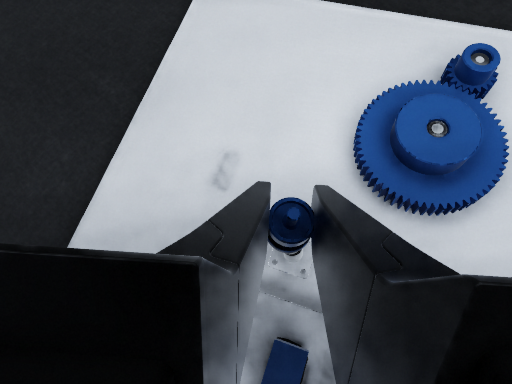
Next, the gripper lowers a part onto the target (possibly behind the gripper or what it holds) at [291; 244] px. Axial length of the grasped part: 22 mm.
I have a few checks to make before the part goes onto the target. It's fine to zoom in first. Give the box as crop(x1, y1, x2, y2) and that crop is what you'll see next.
crop(250, 190, 360, 300)
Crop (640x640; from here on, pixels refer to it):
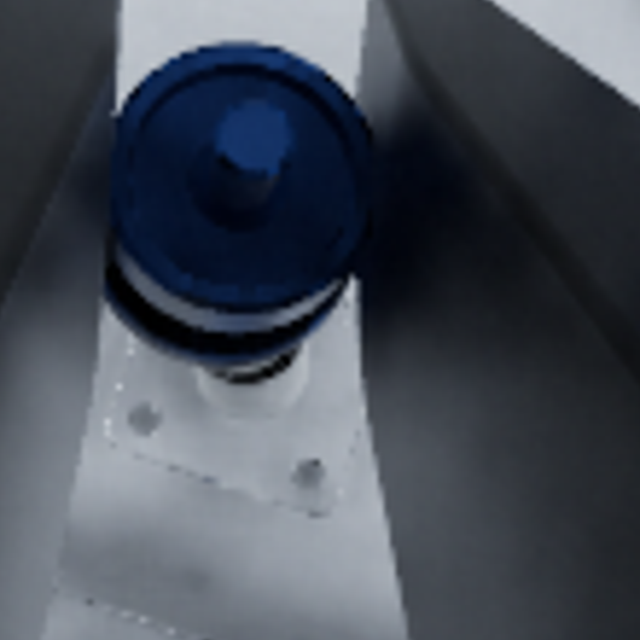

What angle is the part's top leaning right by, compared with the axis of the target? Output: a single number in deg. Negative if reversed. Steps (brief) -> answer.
Lower end at (219, 235)
20 mm back along its center line: (251, 148)
If it were straight, that would be at (200, 124)
The difference has a component of 50.1 px right
At about 22.16 px/mm, that's 50.1 / 22.16 = 2.3 mm
Its top leans asin(2.3 / 20) = 7° that way, so its lower end points left
=> 7

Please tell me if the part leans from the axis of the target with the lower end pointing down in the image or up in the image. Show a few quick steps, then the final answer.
Lower end at (219, 235)
20 mm back along its center line: (251, 148)
If it were straight, that would be at (200, 124)
The difference has a component of 24.9 px down in the image
At about 21.14 px/mm, that's 24.9 / 21.14 = 1.2 mm
Its top leans asin(1.2 / 20) = 3° that way, so its lower end points up in the image
=> up

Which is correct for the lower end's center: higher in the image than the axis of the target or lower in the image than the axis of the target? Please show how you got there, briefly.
Lower end at (219, 235), target at (243, 319)
Gap along the axis ≈ 29.7 mm
Pushed straight on, it lands at (239, 347)
Its miss has a component of 27.9 px down in the image
Scale that way ≈ 14.82 px/mm
Offset = 27.9 / 14.82 = 1.9 mm
=> lower
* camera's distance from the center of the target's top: 14.8 cm
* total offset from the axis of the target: 1.9 mm
